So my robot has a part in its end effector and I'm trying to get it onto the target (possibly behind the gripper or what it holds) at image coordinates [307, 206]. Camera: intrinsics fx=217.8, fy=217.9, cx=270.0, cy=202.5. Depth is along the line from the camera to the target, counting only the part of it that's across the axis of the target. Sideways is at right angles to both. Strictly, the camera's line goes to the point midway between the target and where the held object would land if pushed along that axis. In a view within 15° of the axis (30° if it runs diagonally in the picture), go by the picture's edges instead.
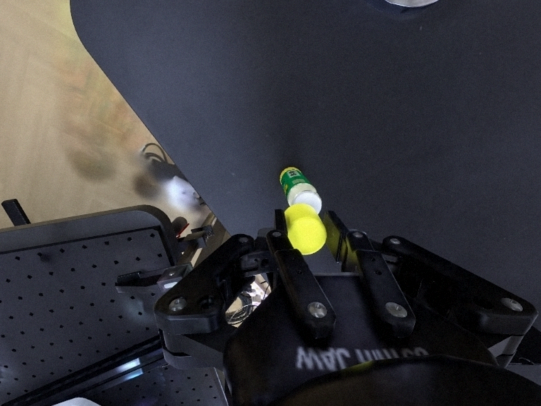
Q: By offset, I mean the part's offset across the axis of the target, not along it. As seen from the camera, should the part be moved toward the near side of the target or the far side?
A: near

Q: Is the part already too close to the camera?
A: No

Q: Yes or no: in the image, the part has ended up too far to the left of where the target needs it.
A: Yes

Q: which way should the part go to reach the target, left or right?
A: right

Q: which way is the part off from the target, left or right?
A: left
